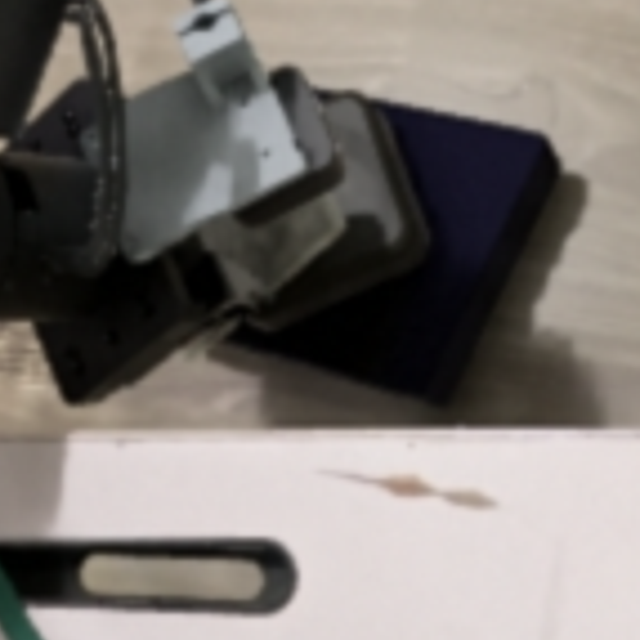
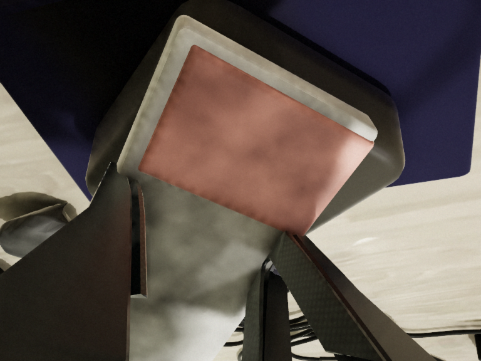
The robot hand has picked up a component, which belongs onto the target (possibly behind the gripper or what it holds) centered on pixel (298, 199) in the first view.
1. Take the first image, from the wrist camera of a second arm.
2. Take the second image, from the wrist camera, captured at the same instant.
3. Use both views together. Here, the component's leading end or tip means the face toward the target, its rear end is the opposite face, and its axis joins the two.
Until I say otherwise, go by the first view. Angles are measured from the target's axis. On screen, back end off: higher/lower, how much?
Lower, 12.3°

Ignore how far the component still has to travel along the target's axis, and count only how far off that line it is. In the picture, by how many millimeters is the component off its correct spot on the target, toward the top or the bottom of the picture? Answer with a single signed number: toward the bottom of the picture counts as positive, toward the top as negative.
+27.3 mm

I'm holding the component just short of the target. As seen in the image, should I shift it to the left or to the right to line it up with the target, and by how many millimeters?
To the right, 10.6 mm

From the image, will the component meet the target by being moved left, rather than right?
No

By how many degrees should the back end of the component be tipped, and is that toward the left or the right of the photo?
20.6°, toward the right.
